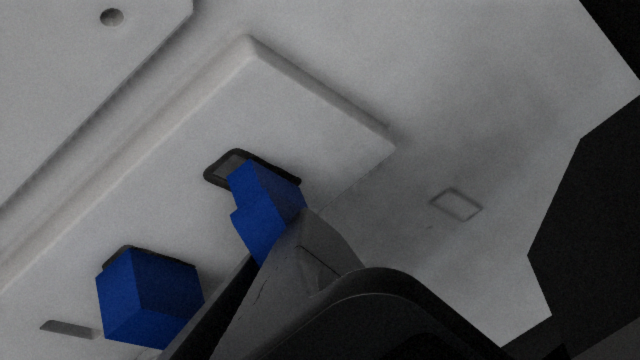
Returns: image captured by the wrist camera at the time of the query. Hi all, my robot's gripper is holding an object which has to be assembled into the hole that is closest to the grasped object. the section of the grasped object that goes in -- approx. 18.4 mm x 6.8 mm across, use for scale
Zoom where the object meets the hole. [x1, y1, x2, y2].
[190, 100, 360, 270]
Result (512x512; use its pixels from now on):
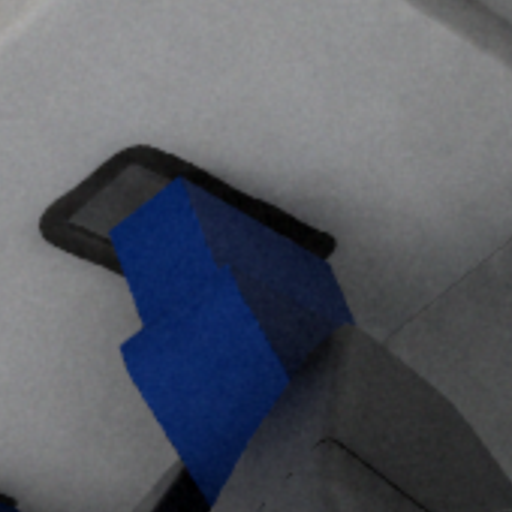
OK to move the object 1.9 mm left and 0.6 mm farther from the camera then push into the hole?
Not yet. Twist the object 4.8 degrees counterclockwise, as seen from its tail end. Then make that move, and slide it straight in.
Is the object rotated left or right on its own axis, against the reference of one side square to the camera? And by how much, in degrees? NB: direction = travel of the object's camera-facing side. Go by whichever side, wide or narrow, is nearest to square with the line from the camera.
25.4 degrees left
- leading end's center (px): (223, 248)
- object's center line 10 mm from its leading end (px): (266, 355)
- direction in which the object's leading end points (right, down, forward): [-0.35, -0.75, 0.57]
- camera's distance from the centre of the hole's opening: 16.7 cm
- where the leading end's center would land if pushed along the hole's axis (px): (214, 224)
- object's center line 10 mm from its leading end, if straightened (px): (261, 355)
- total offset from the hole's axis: 2.0 mm
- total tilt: 2.5 degrees
